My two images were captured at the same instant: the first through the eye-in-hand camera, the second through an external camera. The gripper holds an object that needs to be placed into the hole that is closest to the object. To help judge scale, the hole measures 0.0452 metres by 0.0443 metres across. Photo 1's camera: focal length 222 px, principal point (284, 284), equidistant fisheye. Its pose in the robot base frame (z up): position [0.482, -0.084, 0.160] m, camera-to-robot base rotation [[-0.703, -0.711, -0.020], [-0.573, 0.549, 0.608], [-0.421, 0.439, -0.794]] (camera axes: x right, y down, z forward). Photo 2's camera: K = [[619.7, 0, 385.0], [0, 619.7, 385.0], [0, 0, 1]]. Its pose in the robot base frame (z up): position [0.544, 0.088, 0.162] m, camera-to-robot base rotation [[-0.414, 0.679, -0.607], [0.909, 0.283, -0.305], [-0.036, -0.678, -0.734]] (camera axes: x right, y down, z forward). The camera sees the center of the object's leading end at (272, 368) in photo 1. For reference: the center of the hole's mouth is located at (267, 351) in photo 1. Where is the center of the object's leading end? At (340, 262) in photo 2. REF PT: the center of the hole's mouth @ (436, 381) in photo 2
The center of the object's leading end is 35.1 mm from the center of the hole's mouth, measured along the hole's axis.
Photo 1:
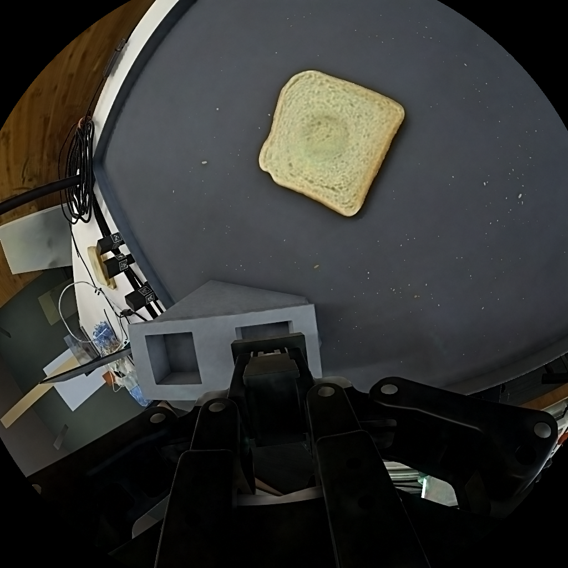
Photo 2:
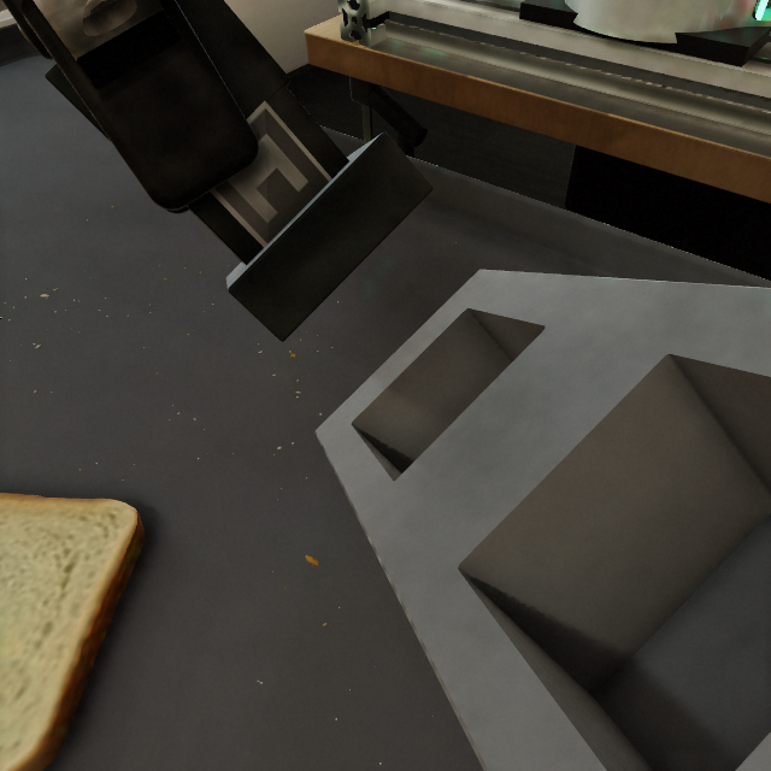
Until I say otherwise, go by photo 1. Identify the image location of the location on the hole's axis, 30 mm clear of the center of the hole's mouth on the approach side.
(268, 362)

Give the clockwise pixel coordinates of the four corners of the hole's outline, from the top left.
(235, 327), (292, 320), (299, 373), (243, 381)

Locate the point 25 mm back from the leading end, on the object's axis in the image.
(273, 381)

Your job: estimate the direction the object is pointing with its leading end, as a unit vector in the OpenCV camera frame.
[-0.08, 0.09, 0.99]

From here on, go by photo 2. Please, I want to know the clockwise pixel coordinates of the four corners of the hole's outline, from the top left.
(350, 423), (467, 307), (550, 326), (393, 481)

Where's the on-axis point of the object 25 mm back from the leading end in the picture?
(256, 173)

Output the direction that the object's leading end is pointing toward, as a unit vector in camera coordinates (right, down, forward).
[0.67, 0.67, 0.33]

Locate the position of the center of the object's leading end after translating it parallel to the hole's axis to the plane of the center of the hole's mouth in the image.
(441, 373)

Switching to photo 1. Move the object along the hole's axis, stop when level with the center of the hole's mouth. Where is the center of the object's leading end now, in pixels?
(270, 354)

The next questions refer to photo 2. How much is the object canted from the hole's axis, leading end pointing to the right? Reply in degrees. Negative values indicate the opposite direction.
1.2

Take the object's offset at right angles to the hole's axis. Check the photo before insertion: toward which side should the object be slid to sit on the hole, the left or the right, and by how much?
The left, 2.2 mm

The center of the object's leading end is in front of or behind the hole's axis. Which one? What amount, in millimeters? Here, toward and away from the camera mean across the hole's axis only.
2.0 mm behind

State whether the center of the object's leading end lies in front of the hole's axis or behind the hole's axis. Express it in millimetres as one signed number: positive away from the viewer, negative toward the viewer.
2.0

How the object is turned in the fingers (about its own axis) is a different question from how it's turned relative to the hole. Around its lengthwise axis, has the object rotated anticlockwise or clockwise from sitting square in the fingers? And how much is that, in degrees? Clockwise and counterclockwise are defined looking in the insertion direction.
0.3 degrees clockwise

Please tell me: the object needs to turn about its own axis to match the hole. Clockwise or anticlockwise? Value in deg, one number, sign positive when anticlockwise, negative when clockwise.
0.2
